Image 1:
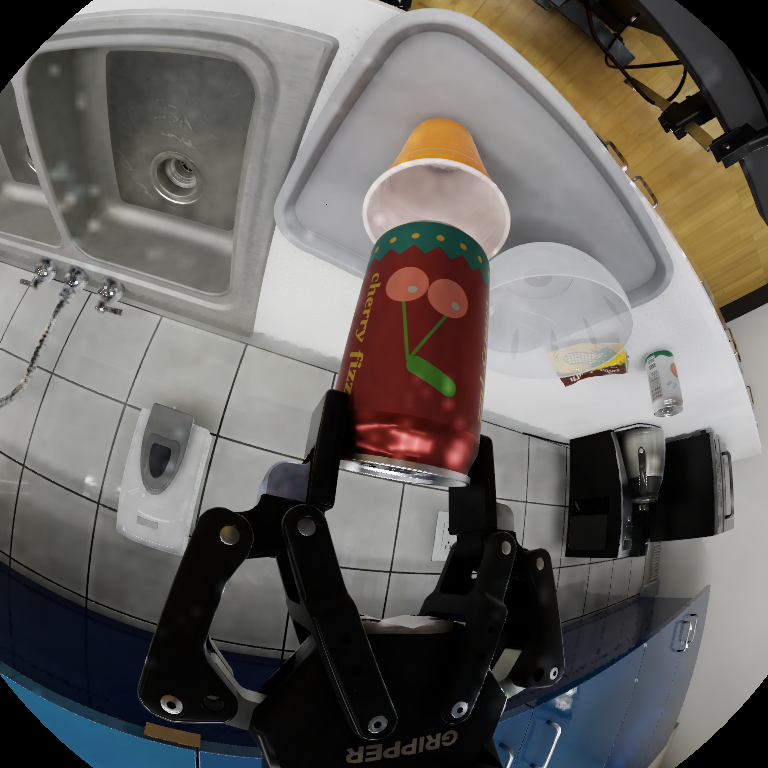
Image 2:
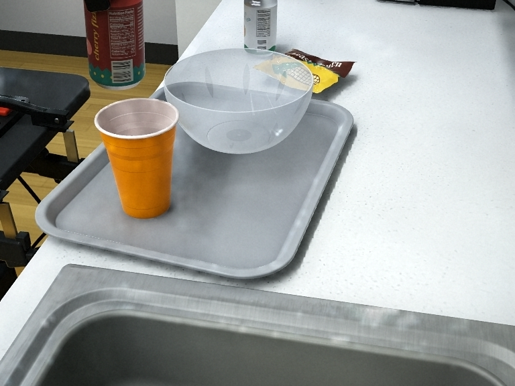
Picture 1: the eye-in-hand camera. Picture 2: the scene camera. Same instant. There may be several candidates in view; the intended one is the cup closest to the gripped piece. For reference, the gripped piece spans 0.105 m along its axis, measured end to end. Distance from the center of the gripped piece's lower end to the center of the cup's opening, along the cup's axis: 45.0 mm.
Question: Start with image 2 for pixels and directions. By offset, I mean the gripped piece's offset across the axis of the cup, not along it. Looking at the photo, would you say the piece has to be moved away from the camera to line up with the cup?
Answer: Yes

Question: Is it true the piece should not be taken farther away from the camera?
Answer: No

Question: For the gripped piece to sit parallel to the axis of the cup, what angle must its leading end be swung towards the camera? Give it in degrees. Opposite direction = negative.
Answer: 2

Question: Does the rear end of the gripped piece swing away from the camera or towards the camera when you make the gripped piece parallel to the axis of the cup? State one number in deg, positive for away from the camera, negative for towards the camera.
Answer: 2
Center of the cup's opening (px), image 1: (435, 224)
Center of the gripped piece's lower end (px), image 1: (431, 254)
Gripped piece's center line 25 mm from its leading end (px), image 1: (425, 293)
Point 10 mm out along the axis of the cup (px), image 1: (434, 234)
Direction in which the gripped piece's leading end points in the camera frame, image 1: [0.18, -0.92, 0.34]
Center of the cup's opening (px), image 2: (137, 116)
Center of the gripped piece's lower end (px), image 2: (117, 80)
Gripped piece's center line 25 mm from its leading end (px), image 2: (116, 58)
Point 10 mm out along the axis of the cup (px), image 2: (136, 108)
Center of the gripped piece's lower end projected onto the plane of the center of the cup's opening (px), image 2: (122, 118)
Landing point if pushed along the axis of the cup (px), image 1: (436, 203)

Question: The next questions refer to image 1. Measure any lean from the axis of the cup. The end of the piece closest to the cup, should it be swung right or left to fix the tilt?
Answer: It should be swung left.

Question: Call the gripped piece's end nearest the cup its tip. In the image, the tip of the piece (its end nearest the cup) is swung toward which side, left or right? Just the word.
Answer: right
